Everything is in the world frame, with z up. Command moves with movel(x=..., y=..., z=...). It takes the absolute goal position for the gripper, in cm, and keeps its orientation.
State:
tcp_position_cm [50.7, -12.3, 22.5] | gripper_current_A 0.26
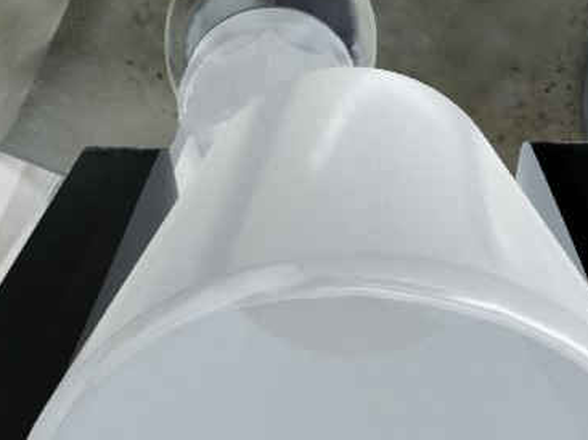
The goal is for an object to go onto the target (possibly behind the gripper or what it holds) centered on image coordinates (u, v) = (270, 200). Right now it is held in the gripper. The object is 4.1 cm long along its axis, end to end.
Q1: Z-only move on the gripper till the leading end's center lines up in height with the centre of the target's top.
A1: movel(x=50.7, y=-12.3, z=21.5)
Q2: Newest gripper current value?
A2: 0.26 A
